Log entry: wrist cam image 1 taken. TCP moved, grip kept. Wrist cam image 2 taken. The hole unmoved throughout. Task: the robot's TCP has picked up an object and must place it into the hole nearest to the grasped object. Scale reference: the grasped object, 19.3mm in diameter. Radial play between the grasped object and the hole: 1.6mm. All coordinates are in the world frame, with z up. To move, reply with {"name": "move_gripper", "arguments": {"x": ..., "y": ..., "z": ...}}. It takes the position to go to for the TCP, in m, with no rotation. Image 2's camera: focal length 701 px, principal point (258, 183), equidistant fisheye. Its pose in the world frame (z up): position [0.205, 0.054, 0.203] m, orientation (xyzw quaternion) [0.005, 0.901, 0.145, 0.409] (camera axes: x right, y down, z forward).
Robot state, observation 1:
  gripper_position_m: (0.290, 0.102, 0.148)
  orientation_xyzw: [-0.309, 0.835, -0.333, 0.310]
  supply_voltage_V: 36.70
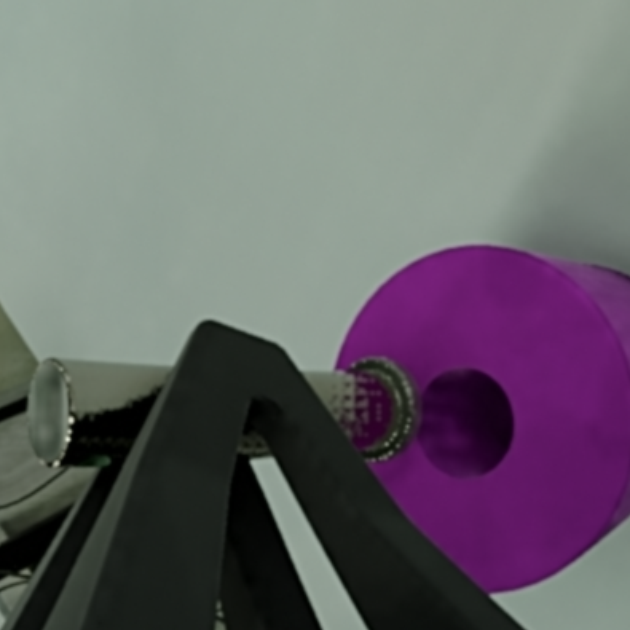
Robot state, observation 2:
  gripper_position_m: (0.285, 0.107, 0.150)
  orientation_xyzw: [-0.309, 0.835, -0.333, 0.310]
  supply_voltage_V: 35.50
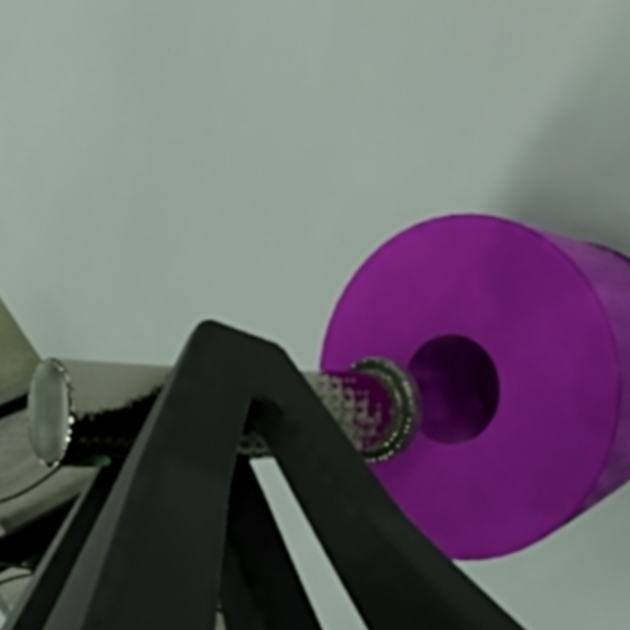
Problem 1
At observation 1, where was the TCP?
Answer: (0.290, 0.102, 0.148)
